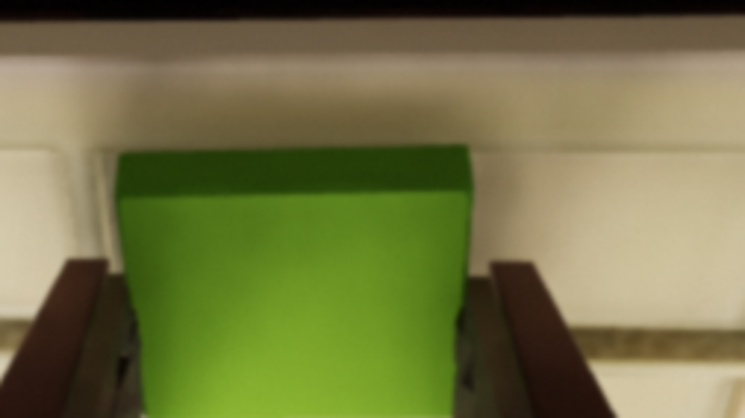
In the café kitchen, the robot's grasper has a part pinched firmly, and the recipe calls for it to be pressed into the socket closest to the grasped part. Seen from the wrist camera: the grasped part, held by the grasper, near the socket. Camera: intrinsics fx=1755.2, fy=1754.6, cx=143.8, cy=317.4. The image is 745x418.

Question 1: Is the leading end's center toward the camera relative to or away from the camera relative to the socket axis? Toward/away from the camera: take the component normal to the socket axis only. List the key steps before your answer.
Leading end at (296, 273), socket at (263, 259)
Gap along the axis ≈ 5.1 mm
Pushed straight in, it lands at (298, 224)
Its miss has a component of 36.6 px toward the camera
Scale that way ≈ 7.92 px/mm
Offset = 36.6 / 7.92 = 4.6 mm
So: Toward

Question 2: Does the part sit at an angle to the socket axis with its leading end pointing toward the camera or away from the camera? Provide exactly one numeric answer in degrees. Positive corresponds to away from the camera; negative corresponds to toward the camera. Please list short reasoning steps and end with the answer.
If it were straight, the part would be seen about 50° from end-on
It's seen about 45° from end-on
Its tail end leans 50 - 45 = 5° toward the camera, so its leading end points away from the camera
So: 5

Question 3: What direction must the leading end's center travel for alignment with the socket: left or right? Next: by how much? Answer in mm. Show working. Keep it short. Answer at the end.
Leading end at (296, 273), socket at (263, 259)
Gap along the axis ≈ 5.1 mm
Pushed straight in, it lands at (298, 224)
Its miss has a component of 32.7 px right
Scale that way ≈ 12.2 px/mm
Offset = 32.7 / 12.2 = 2.7 mm
So: 2.7 mm left

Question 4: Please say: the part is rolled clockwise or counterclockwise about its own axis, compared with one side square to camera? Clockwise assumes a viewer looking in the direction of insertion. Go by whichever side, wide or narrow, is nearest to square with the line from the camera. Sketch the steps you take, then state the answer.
Across its leading end, its midline runs from (132, 275) to (462, 270)
Square to the camera, that would run from (132, 272) to (462, 273)
So it's rolled about 2° counterclockwise
So: Counterclockwise

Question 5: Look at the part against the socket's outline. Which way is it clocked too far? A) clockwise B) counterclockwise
B

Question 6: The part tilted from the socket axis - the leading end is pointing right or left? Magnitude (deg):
1 degree left

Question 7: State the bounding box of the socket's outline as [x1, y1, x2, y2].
[89, 145, 437, 360]

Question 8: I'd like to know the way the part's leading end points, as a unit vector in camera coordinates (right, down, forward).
[0.06, -0.72, 0.69]
